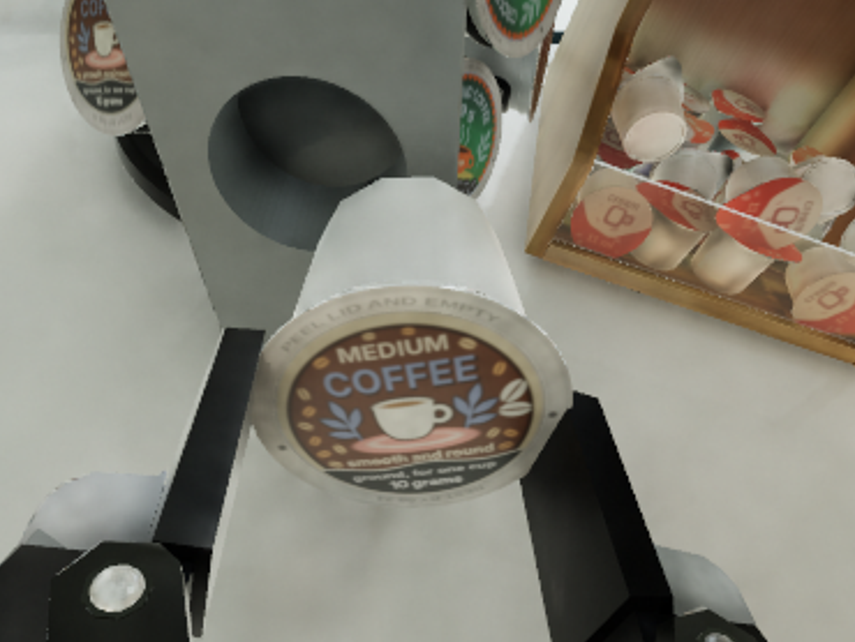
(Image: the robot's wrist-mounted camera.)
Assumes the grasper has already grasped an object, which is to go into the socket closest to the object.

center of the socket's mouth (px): (308, 174)
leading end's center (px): (409, 255)
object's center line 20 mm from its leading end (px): (409, 315)
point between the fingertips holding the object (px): (405, 393)
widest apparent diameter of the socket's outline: 206 px
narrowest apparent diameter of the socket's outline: 167 px
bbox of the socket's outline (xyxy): [207, 76, 407, 251]
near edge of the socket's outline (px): (317, 78)
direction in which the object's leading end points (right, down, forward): [0.00, -0.68, 0.73]
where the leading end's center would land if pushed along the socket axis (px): (413, 201)
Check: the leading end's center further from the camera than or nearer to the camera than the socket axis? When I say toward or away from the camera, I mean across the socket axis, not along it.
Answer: further
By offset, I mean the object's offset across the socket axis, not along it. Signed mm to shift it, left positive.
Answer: 24.2 mm
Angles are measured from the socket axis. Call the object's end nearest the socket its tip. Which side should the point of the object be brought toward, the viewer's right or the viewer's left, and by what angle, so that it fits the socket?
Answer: The viewer's right, 2°
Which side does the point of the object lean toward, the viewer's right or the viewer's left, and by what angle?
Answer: The viewer's left, 2°
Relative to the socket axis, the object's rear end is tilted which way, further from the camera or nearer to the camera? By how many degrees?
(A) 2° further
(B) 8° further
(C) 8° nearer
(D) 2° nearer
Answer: C
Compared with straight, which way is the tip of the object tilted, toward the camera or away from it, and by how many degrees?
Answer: Away from the camera, 8°
